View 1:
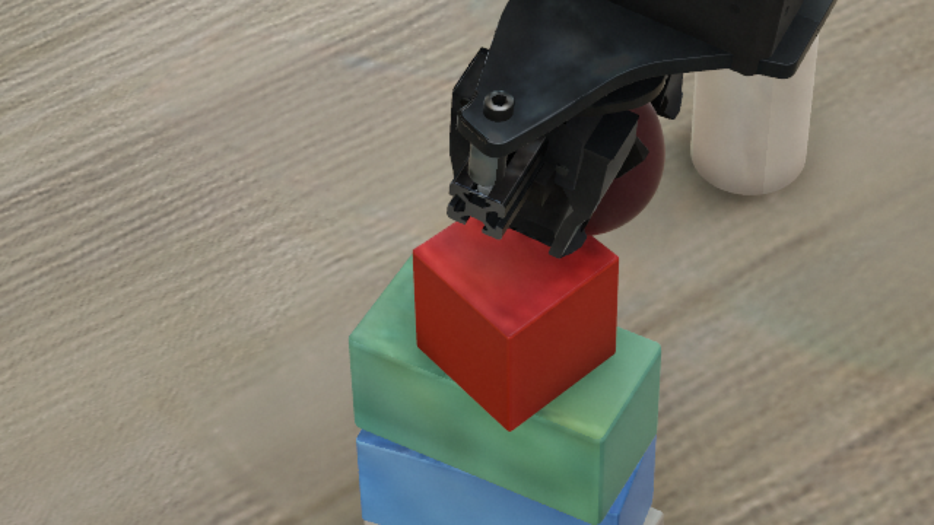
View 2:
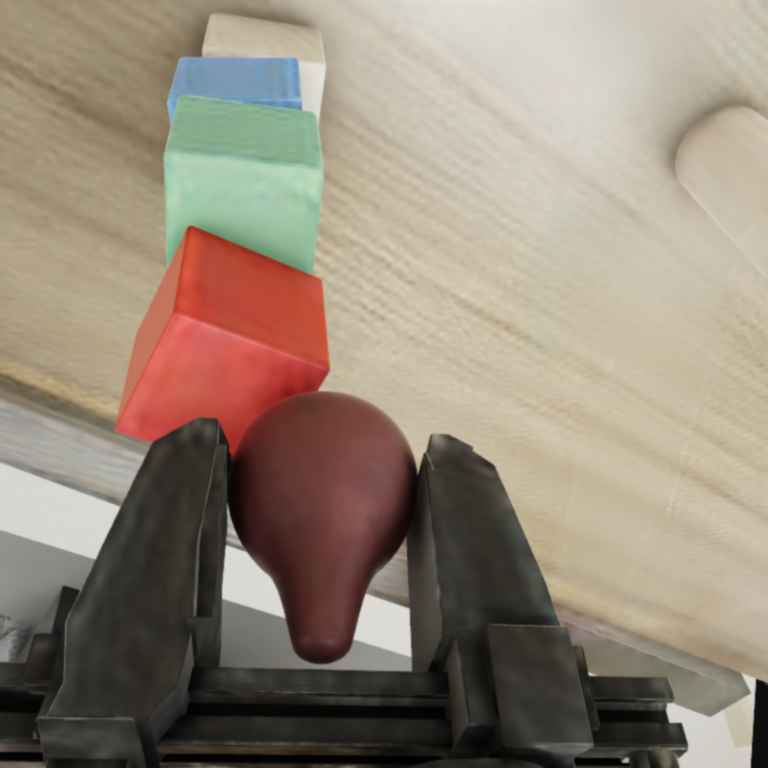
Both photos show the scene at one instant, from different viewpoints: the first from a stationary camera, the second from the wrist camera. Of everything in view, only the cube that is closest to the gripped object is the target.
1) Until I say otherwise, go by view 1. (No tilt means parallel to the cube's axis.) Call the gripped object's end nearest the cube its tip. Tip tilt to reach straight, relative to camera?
3° toward the camera.
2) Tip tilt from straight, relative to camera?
3° away from the camera.
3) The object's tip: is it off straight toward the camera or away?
Away, by 3°.
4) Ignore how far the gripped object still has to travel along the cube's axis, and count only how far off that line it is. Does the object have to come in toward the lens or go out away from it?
in
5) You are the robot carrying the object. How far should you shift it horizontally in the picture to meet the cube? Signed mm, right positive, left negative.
-12.9 mm
